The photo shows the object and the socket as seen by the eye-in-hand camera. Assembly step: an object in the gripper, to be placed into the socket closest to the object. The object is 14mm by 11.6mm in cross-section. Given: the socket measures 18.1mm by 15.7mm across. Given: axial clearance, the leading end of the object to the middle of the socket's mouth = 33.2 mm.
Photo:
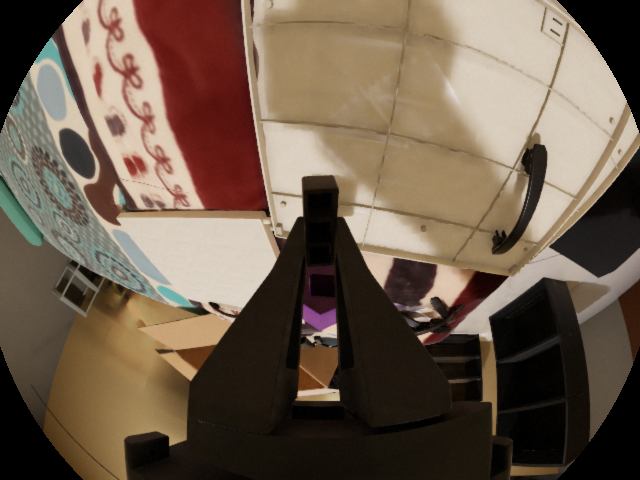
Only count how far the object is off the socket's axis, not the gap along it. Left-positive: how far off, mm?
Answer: 2.3 mm
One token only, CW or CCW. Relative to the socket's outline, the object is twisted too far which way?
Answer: CCW
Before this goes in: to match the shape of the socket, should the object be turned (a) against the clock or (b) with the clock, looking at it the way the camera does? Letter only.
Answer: b
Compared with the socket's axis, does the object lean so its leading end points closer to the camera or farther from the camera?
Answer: Closer
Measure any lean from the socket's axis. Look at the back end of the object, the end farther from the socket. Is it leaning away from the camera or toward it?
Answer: Away
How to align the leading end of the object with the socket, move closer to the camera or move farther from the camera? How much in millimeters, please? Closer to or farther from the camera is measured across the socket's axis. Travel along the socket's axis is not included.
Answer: 2.2 mm farther
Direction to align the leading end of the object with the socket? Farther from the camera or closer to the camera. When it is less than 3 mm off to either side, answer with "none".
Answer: none
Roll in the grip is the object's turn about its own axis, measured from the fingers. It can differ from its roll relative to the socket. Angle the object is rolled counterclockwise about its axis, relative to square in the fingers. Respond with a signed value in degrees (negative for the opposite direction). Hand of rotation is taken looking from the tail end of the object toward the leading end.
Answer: 7
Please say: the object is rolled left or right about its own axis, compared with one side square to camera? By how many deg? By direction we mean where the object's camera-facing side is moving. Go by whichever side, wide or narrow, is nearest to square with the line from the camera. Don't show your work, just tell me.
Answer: 7° right
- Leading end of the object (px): (318, 258)
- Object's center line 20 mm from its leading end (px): (319, 228)
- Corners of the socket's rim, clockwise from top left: (309, 273), (337, 275), (336, 297), (307, 295)
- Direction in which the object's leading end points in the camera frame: [-0.01, 0.74, 0.68]
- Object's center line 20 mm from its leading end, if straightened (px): (318, 232)
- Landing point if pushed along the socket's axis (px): (319, 288)
